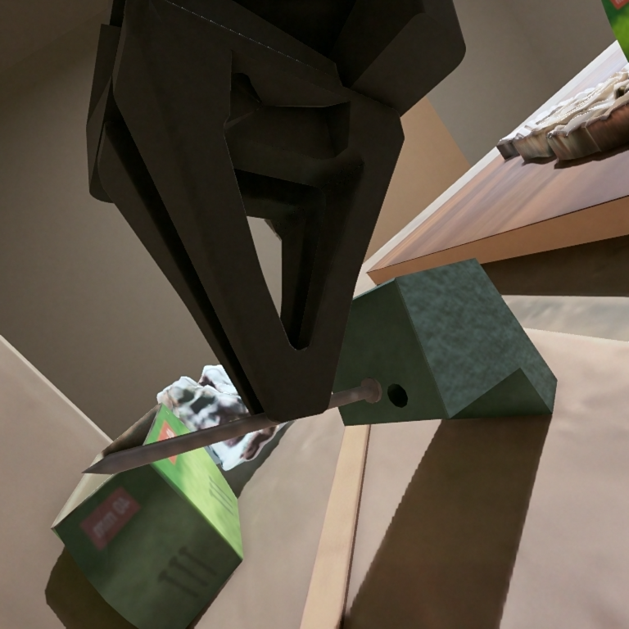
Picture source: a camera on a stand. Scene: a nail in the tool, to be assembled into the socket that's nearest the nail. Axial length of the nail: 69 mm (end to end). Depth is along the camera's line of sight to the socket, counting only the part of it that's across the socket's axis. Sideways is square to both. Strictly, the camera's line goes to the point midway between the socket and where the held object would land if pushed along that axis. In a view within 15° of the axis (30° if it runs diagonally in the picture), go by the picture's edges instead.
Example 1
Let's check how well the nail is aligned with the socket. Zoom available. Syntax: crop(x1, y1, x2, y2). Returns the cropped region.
crop(280, 290, 420, 430)
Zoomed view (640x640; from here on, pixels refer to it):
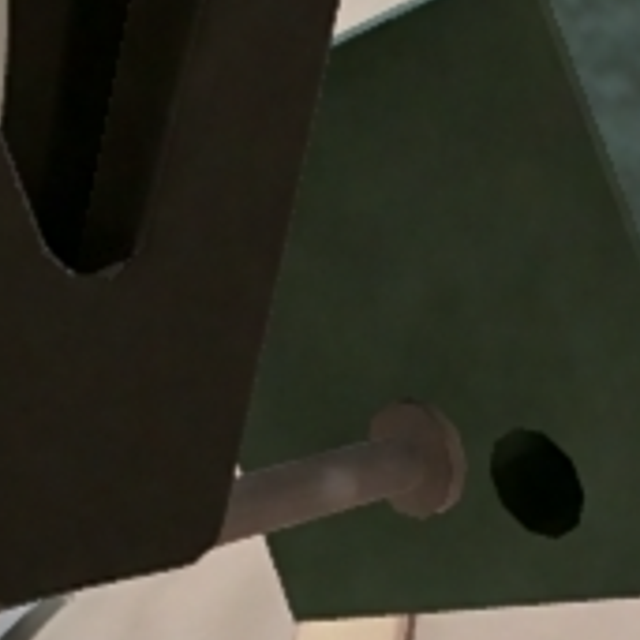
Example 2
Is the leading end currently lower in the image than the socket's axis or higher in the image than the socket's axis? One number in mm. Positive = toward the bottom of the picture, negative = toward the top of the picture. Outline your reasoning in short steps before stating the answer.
Leading end at (422, 456), socket at (535, 482)
Gap along the axis ≈ 11.5 mm
Pushed straight in, it lands at (539, 395)
Its miss has a component of 75.1 px toward the top of the picture
Scale that way ≈ 15.94 px/mm
Offset = 75.1 / 15.94 = 4.7 mm
Final answer: -4.7
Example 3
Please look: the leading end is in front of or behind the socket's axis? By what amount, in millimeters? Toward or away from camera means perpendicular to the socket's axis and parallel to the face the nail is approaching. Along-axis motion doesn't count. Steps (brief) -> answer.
Leading end at (422, 456), socket at (535, 482)
Gap along the axis ≈ 11.5 mm
Pushed straight in, it lands at (539, 395)
Its miss has a component of 46.2 px toward the viewer
Scale that way ≈ 11.09 px/mm
Offset = 46.2 / 11.09 = 4.2 mm
Final answer: in front, 4.2 mm
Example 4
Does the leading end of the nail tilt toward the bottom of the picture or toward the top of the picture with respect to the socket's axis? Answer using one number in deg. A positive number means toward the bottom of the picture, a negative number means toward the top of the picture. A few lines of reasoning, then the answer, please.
Leading end at (422, 456)
10 mm back along its center line: (300, 490)
If it were straight, that would be at (306, 515)
The difference has a component of 24.3 px toward the top of the picture
At about 18.11 px/mm, that's 24.3 / 18.11 = 1.3 mm
Its tail end leans asin(1.3 / 10) = 7° that way, so its leading end points toward the bottom of the picture
Final answer: 7
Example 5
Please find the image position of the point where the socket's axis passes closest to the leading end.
(420, 547)
